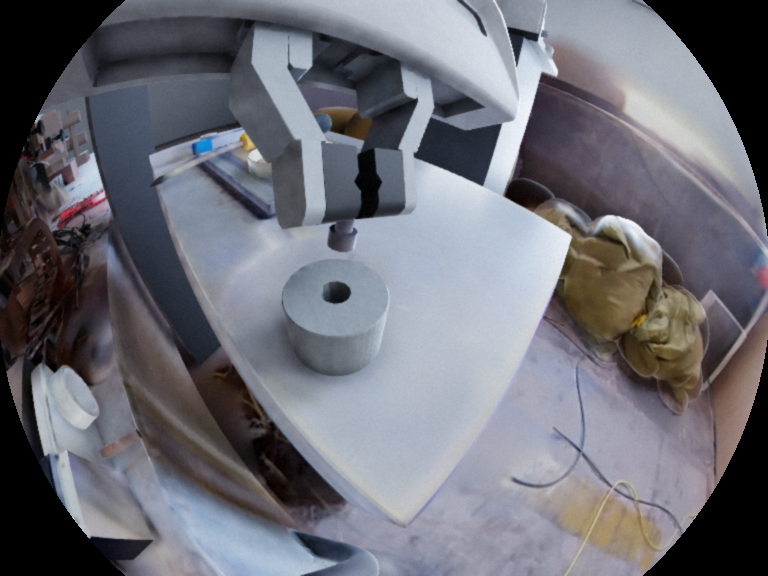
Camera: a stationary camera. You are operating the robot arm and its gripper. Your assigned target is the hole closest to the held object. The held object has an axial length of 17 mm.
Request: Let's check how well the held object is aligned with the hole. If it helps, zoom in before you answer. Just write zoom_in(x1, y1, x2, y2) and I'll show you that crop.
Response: zoom_in(260, 190, 400, 330)
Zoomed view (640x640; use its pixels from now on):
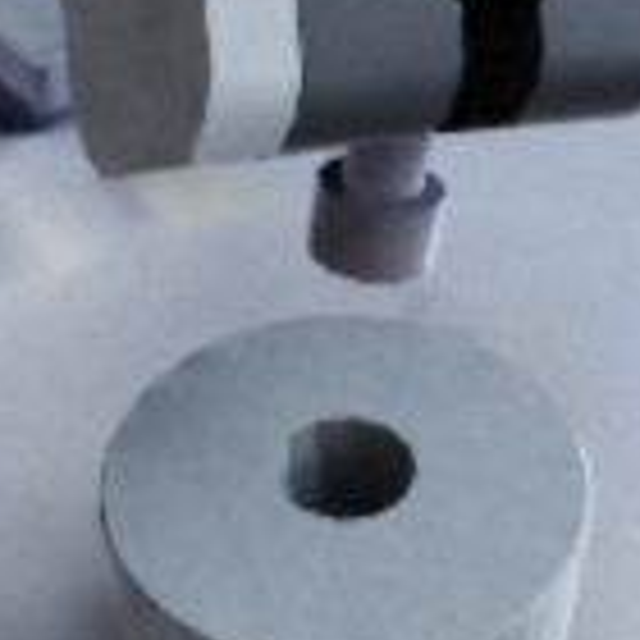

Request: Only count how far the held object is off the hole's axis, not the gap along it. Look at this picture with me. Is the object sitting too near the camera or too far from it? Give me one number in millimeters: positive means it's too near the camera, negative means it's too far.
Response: -3.5 mm

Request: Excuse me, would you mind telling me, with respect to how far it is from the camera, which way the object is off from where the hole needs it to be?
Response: Too far from the camera

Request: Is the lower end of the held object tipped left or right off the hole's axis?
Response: Left

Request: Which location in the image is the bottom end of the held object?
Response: (369, 251)

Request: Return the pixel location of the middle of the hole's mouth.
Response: (345, 466)

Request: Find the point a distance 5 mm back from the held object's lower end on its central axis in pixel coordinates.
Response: (382, 179)

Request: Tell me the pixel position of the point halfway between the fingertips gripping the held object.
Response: (416, 157)

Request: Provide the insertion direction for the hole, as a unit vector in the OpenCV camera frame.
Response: [-0.13, 0.71, 0.69]

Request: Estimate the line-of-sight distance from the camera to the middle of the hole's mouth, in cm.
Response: 8.3 cm

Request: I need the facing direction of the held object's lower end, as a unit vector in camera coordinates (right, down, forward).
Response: [-0.24, 0.78, 0.57]

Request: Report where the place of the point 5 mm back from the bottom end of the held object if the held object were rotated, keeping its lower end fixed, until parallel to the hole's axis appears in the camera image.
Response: (371, 183)

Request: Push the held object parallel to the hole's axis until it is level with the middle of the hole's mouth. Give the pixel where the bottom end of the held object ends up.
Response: (364, 431)

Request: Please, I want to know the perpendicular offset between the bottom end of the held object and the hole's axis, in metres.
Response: 0.0038
